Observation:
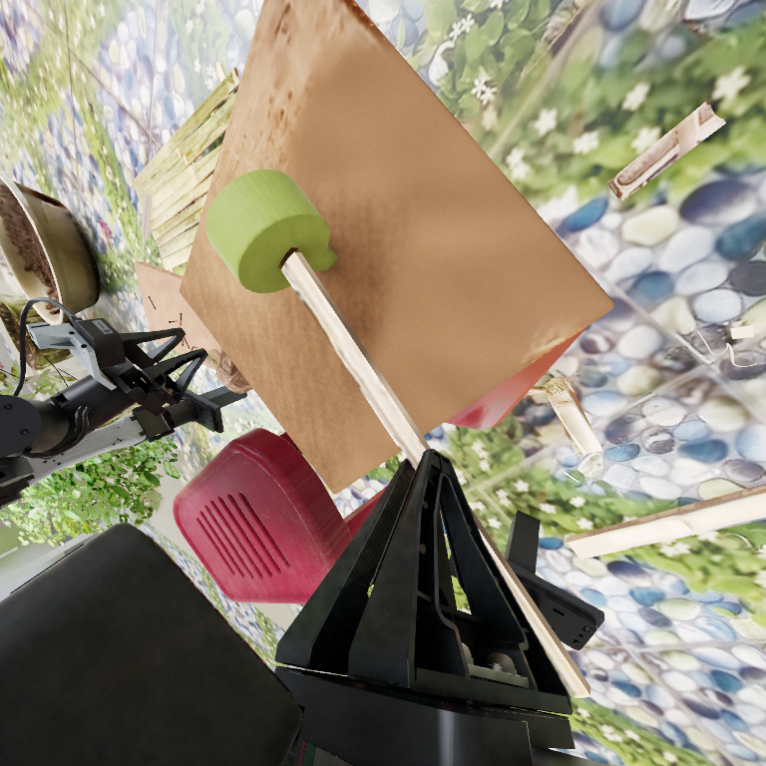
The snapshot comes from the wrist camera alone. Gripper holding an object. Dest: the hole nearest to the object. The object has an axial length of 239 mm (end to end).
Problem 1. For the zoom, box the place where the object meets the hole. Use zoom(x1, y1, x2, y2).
zoom(250, 230, 350, 330)
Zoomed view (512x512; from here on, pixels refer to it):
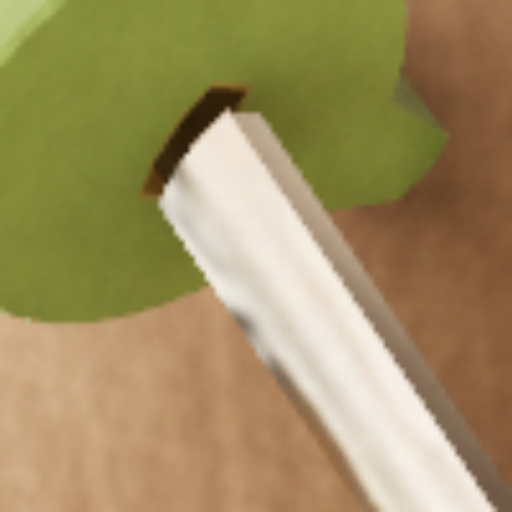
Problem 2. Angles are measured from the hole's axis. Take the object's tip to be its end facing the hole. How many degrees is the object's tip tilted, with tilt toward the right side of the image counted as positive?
3°
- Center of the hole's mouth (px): [190, 142]
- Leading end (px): [203, 160]
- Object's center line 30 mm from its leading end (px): [376, 419]
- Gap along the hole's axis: 2.2 mm
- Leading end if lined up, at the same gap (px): [203, 160]
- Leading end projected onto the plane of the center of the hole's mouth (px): [190, 142]
